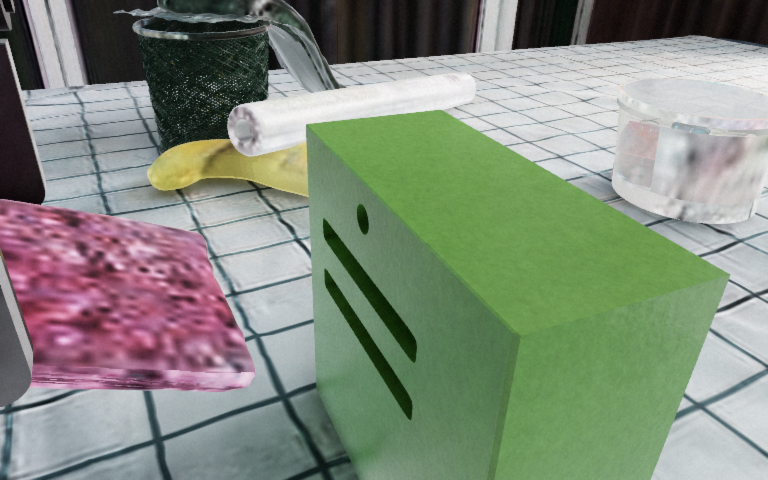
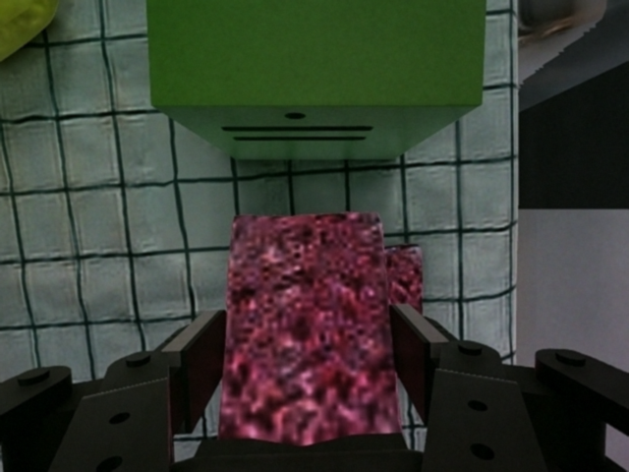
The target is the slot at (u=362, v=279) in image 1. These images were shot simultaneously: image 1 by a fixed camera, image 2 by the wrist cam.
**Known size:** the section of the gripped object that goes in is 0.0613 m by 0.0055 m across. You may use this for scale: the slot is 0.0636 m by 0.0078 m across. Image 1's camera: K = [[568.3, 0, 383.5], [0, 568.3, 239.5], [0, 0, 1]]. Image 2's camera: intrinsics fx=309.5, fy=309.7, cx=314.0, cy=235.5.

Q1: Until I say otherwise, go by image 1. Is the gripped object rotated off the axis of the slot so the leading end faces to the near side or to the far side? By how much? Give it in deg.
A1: 14° to the far side
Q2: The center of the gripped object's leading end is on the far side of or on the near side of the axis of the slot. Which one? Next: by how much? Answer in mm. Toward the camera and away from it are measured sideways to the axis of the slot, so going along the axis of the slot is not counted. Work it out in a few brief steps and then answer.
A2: Image 1: leading end at [225, 297], slot at [362, 279]
Image 2: leading end at [305, 214], slot at [297, 128]
Let g be the gap along the axis, d the offset away from image 1's camera, and s the offset downward in image 1
s ≈ -2.8 mm
In image 1 it looks 31.9 mm out along the axis: 0.95 g + 0.32 d = 31.9
In image 2 it looks 3.1 mm across the axis (right is positive): -0.79 d + 0.61 s = 3.1
Solving: g = 35.6 mm, d = -6.1 mm
So: 6.1 mm to the near side
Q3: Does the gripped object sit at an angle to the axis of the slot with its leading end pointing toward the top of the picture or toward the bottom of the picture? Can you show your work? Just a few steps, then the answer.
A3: Leading end at [225, 297]
30 mm back along its center line: [81, 281]
If it were straight, that would be at [81, 328]
The difference has a component of 44.2 px toward the top of the picture
At about 4.81 px/mm, that's 44.2 / 4.81 = 9.2 mm
Its back end leans asin(9.2 / 30) = 18° that way, so its leading end points toward the bottom of the picture
So: down
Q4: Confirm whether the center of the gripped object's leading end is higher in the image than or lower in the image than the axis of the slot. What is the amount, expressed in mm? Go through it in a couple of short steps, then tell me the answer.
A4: Leading end at [225, 297], slot at [362, 279]
Gap along the axis ≈ 35.7 mm
Pushed straight in, it lands at [367, 267]
Its miss has a component of 10.8 px toward the top of the picture
Scale that way ≈ 3.85 px/mm
Offset = 10.8 / 3.85 = 2.8 mm
So: 2.8 mm higher
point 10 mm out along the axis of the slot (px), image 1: [326, 287]
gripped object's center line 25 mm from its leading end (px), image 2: [306, 274]
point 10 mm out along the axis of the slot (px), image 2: [297, 153]
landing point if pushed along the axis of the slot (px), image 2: [305, 125]
